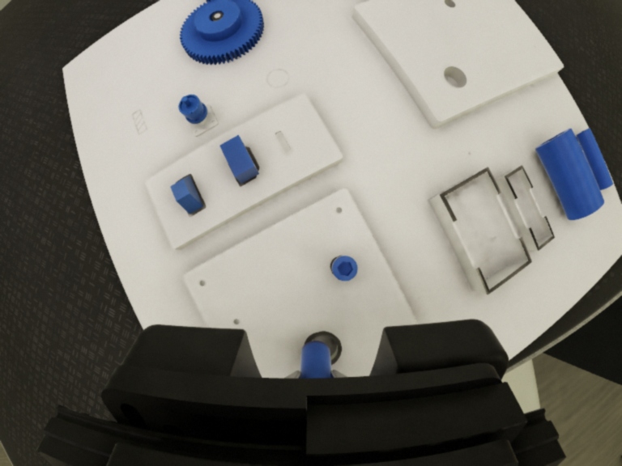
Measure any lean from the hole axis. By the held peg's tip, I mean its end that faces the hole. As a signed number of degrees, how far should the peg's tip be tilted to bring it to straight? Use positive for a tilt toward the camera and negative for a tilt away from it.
-19°
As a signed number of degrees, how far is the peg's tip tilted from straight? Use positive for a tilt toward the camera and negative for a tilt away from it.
+19°
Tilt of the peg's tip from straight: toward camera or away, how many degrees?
Toward, 19°
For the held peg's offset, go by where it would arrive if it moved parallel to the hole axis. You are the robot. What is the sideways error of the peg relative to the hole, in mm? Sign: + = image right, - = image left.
-4.3 mm
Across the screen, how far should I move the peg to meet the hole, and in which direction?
4.3 mm to the right
